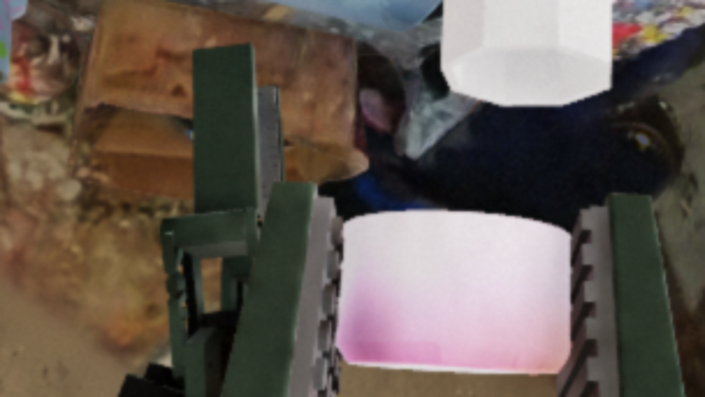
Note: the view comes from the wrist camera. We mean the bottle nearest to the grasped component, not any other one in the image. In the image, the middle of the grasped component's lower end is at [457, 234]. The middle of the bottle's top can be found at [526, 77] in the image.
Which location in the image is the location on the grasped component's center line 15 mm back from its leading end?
[451, 360]
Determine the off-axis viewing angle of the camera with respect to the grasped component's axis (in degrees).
79°
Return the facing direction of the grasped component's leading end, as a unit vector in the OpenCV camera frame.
[0.05, -0.96, 0.26]
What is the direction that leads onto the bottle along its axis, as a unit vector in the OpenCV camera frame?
[0.05, -0.96, 0.27]
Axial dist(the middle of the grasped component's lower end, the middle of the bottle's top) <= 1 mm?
no
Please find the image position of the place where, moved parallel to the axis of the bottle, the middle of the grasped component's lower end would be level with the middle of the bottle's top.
[464, 74]
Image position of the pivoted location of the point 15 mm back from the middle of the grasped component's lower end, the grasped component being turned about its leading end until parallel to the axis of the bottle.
[451, 360]
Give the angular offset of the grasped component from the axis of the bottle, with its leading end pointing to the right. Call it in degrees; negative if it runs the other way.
0
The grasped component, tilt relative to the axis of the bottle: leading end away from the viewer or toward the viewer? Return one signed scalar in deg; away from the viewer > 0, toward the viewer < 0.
0
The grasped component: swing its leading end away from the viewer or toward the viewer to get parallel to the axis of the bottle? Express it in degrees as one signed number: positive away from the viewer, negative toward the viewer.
0
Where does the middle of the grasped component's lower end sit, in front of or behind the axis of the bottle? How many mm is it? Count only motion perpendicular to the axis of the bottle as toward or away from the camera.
in front, 1 mm
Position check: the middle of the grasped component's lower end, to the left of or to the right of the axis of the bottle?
left
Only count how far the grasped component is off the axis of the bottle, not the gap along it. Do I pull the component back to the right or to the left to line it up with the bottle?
right
